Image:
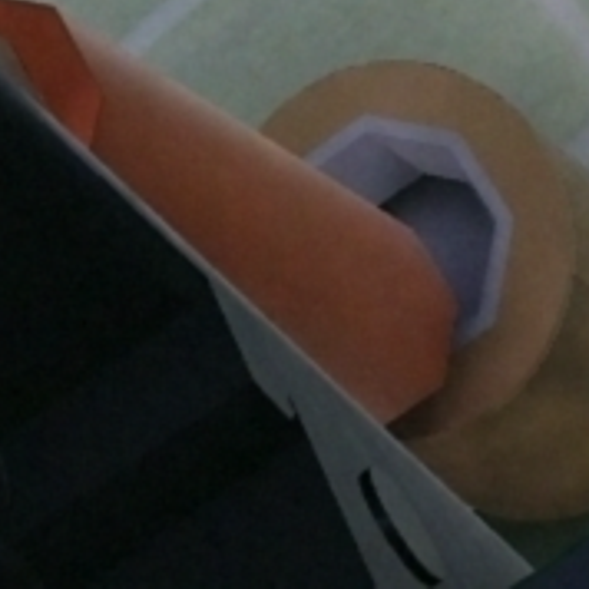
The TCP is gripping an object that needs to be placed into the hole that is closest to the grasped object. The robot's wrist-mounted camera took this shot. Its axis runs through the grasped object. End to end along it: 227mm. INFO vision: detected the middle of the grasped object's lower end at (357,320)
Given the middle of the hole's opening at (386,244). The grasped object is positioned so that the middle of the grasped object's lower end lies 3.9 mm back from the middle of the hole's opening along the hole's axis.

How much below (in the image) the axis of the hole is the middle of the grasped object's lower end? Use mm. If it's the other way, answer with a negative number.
7
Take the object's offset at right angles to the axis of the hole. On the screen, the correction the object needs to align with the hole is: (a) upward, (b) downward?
(a) upward
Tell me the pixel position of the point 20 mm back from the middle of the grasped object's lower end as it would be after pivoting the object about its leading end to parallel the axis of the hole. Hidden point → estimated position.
(258,260)
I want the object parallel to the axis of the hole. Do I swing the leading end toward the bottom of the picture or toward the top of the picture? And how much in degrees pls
4.0° down
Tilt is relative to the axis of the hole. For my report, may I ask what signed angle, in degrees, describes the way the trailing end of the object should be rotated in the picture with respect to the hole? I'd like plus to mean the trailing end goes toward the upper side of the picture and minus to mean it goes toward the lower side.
+4.0°
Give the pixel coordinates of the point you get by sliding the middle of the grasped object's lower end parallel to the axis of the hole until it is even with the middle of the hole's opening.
(375,330)
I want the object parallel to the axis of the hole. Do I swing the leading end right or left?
Right
